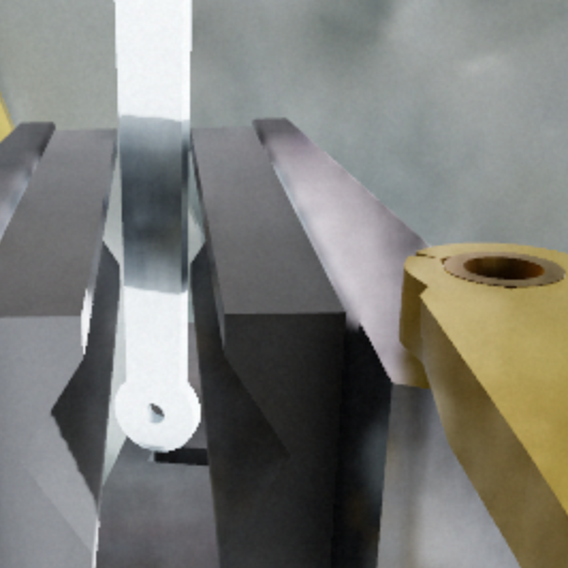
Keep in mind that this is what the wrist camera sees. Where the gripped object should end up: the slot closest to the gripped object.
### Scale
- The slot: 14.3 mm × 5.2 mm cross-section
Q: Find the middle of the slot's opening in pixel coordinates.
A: (202, 456)
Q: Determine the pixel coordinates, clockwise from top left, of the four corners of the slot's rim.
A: (154, 445), (256, 452), (253, 469), (147, 461)
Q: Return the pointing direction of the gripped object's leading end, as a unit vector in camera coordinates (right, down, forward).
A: [0.02, 0.90, 0.44]
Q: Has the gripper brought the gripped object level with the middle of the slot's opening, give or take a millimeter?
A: yes
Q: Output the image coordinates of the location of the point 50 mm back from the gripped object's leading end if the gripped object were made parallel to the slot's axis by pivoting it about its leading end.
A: (154, 73)
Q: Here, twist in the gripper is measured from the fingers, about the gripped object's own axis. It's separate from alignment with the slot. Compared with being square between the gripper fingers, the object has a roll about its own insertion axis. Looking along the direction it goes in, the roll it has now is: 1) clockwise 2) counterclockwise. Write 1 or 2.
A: 1
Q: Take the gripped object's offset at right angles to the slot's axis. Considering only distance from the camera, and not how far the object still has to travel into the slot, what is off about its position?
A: It is too far from the camera
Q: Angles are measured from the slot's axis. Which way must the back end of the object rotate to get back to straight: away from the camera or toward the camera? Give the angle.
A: Away from the camera, 4°
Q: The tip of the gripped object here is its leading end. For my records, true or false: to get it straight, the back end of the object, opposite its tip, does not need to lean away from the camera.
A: False
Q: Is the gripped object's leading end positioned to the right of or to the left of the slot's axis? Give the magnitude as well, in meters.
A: left, 0.006 m
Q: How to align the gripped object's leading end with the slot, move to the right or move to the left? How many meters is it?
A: right, 0.006 m
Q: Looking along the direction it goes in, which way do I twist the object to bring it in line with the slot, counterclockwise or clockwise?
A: Twist it 12° counterclockwise.
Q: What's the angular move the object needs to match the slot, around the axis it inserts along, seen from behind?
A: 12 degrees counterclockwise
